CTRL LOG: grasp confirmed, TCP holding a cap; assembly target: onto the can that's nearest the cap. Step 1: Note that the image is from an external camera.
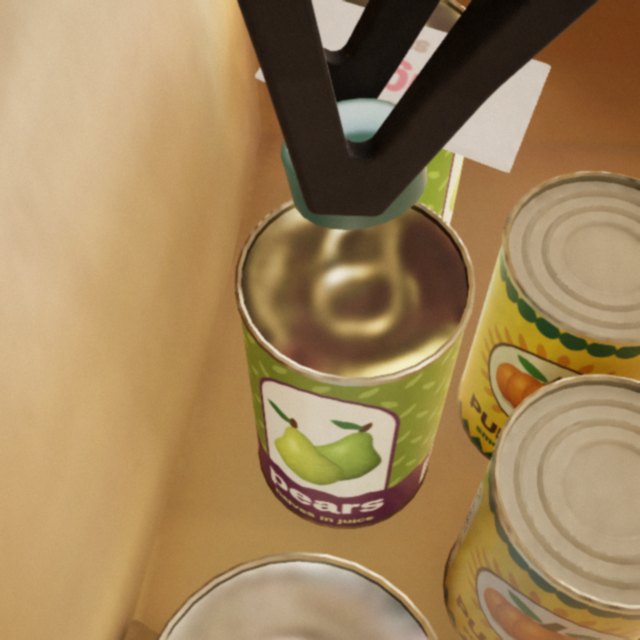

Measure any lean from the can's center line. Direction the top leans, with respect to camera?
Away from the camera.
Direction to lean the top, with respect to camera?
Toward the camera.
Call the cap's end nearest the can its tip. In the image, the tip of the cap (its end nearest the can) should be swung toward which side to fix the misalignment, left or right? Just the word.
left
